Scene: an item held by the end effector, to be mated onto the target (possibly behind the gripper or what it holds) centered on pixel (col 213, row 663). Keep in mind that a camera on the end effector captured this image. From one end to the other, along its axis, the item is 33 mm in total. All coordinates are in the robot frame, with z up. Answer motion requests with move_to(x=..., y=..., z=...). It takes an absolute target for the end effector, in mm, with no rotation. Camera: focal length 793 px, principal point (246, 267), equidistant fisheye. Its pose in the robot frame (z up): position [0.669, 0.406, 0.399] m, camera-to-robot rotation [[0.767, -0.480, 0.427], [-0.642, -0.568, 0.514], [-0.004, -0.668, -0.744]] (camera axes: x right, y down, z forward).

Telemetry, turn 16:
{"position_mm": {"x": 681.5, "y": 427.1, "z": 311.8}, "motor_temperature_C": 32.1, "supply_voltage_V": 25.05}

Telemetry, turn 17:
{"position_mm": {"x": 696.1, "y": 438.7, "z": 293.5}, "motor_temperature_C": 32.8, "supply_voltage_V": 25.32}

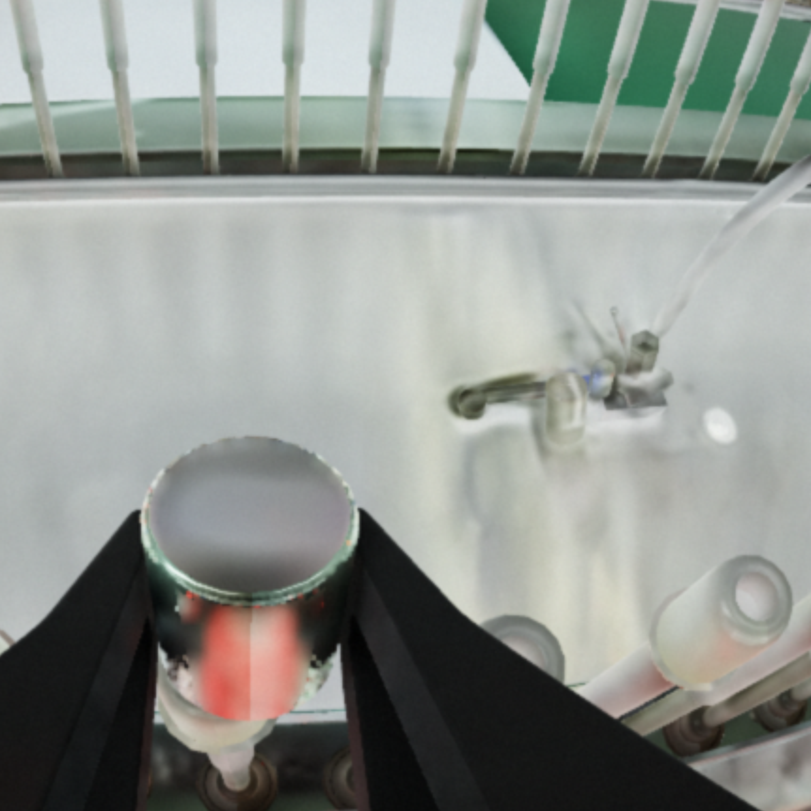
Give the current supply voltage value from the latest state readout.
25.32 V
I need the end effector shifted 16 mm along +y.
move_to(x=696.1, y=454.7, z=293.5)
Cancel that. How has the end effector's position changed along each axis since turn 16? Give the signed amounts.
{"x": 14.6, "y": 11.6, "z": -18.3}
